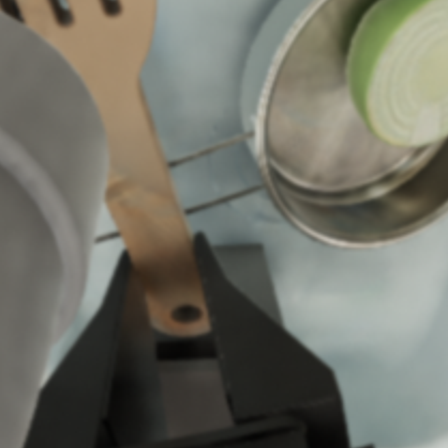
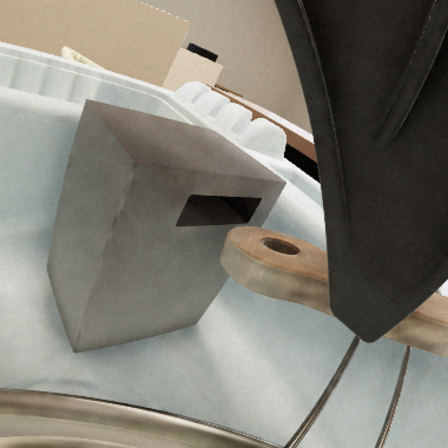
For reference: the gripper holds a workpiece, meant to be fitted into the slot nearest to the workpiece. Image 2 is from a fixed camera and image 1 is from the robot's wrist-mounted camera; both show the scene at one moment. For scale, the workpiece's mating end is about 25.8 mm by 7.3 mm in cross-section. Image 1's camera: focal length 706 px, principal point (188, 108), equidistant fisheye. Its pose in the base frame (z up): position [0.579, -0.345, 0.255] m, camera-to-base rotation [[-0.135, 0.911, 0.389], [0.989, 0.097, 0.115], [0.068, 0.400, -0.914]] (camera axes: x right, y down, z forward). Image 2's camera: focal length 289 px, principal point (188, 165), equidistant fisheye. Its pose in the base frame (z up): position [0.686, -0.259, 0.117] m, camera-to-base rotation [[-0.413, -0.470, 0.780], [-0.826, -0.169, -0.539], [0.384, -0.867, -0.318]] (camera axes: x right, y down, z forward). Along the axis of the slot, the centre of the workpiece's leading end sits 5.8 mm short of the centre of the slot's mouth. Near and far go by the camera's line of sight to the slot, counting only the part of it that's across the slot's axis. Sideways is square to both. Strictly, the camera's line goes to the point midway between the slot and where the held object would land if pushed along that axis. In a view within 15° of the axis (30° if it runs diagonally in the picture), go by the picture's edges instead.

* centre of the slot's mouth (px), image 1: (198, 349)
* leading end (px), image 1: (195, 326)
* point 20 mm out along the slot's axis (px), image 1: (199, 302)
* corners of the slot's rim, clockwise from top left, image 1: (155, 341), (239, 338), (243, 357), (155, 361)
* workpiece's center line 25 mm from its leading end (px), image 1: (177, 283)
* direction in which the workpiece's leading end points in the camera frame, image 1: [0.22, 0.75, 0.62]
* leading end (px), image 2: (230, 239)
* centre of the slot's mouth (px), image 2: (223, 211)
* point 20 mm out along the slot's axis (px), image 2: (275, 262)
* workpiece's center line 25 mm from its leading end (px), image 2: (320, 278)
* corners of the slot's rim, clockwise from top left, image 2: (190, 194), (262, 197), (248, 223), (174, 226)
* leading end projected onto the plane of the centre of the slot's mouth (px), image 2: (217, 225)
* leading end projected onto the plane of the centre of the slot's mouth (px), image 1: (195, 339)

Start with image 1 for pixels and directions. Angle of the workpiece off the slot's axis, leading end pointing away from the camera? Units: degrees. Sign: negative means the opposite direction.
16

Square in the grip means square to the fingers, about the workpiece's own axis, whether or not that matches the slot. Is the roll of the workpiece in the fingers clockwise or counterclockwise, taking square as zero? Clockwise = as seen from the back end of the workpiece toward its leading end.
clockwise

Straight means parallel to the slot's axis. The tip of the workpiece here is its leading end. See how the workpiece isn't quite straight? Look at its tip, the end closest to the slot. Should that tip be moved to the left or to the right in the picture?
Left

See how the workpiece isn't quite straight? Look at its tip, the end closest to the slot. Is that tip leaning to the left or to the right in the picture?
Right

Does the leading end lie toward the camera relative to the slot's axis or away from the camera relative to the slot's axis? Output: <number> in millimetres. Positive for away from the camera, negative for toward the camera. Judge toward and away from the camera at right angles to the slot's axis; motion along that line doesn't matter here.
4.8
